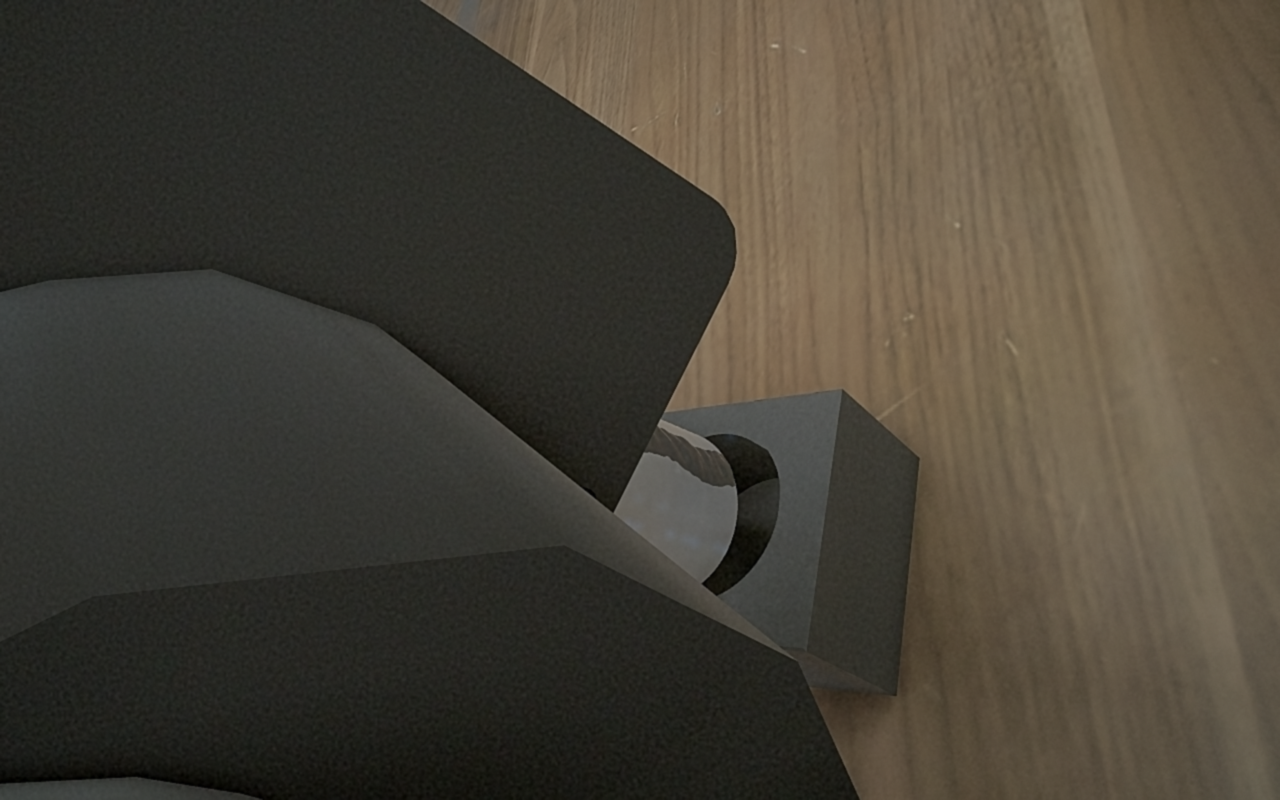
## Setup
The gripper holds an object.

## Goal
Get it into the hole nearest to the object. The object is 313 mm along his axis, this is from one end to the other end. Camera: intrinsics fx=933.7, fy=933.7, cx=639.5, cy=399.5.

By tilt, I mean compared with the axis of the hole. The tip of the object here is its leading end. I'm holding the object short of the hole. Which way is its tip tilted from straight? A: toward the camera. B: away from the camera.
B

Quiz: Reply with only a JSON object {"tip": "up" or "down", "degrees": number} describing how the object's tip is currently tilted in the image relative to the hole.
{"tip": "up", "degrees": 7.9}

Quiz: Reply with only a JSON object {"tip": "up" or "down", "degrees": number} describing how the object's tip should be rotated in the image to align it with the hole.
{"tip": "down", "degrees": 7.9}

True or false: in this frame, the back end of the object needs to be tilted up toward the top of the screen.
True

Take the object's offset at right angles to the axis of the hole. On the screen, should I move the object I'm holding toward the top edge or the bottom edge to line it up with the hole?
top

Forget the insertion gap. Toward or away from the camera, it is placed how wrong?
Too far away from the camera
